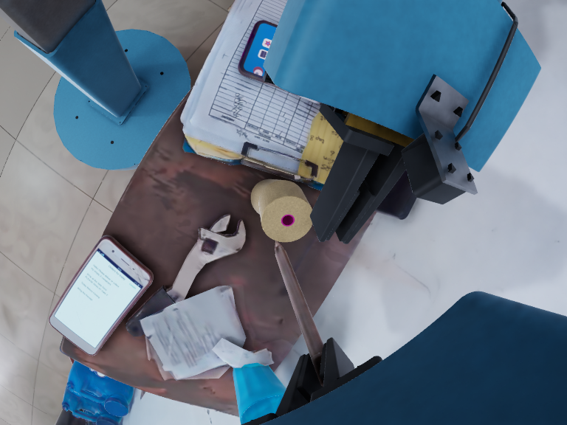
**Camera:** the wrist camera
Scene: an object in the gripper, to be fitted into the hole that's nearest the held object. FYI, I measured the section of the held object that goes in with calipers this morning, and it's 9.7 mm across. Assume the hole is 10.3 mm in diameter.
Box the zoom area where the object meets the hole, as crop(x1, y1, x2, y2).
crop(220, 180, 320, 280)
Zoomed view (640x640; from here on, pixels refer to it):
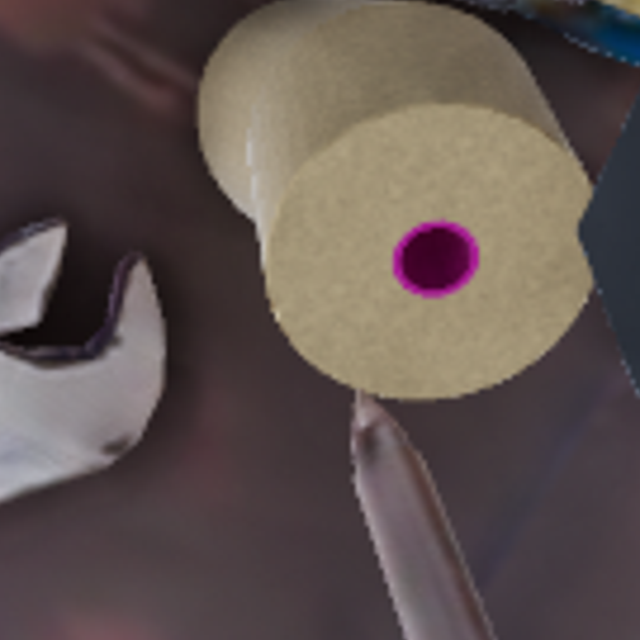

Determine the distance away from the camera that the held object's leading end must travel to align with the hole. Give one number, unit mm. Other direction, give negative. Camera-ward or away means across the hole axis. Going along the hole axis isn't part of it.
-12

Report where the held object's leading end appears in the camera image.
(359, 389)

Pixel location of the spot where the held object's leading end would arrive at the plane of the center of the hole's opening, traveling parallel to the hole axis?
(351, 354)

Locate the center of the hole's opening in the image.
(435, 259)

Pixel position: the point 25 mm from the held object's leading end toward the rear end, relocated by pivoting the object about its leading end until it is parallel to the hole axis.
(382, 495)

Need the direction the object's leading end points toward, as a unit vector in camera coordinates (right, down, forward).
[-0.22, -0.46, 0.86]

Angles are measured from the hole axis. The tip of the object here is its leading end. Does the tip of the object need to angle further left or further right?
Further right

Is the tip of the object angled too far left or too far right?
Too far left

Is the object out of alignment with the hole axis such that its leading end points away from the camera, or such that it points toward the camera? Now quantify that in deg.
1° toward

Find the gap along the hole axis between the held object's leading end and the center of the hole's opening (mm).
10

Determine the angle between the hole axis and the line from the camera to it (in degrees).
31

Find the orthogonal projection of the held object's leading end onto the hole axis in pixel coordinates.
(446, 293)

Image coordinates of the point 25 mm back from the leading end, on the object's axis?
(397, 494)
